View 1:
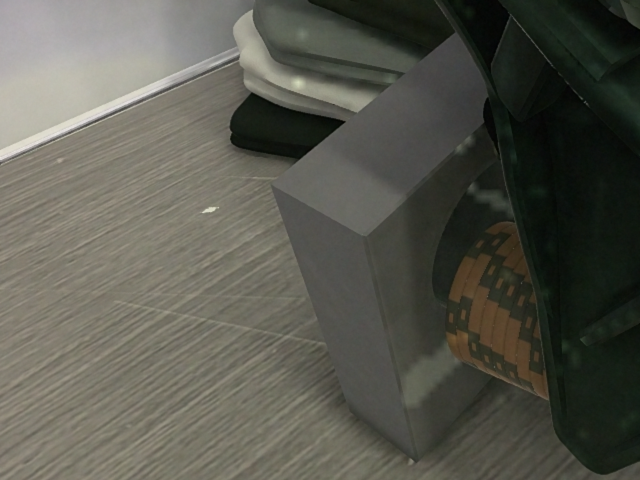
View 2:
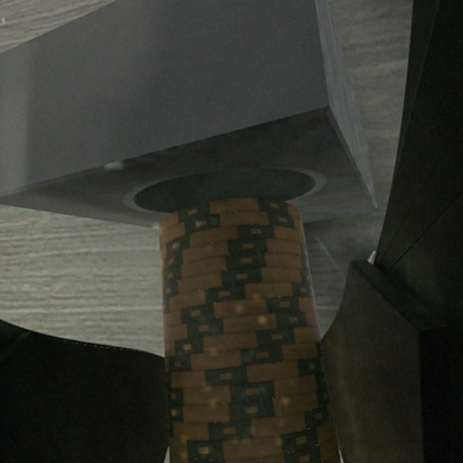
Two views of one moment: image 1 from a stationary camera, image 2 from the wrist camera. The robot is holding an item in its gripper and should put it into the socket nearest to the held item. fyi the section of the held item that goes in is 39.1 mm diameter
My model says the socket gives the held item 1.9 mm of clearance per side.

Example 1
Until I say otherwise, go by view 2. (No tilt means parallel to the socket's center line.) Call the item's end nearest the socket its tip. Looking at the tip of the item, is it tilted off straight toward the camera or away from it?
Away
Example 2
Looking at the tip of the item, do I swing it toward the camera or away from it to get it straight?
Toward
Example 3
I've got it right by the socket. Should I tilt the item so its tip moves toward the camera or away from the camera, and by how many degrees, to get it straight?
Tip toward the camera, 9.8°
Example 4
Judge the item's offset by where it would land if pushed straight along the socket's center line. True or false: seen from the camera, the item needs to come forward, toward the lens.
True
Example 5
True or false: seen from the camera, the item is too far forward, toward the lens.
False
